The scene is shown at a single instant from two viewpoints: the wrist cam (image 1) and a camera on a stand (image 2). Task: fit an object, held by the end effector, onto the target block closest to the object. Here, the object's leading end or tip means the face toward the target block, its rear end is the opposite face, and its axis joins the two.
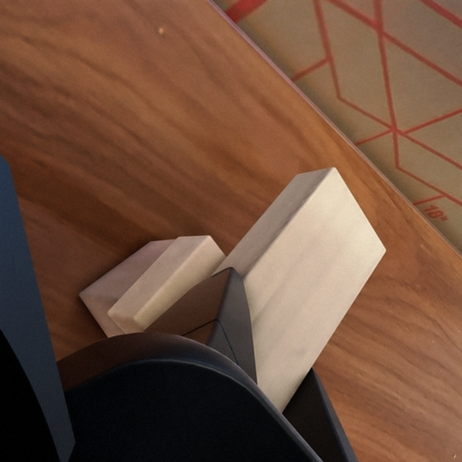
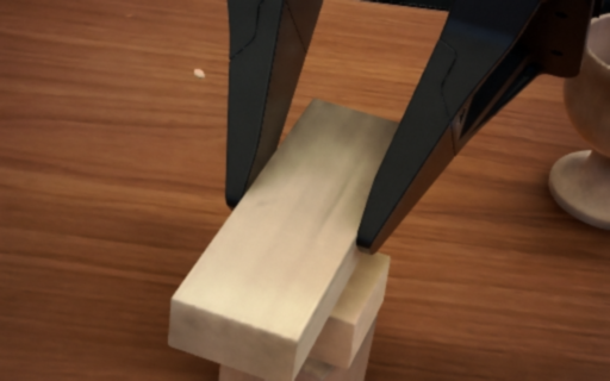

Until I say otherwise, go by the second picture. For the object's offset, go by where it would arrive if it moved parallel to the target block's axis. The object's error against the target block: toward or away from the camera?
Away
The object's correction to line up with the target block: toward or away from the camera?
Toward
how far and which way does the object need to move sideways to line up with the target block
5.2 mm right
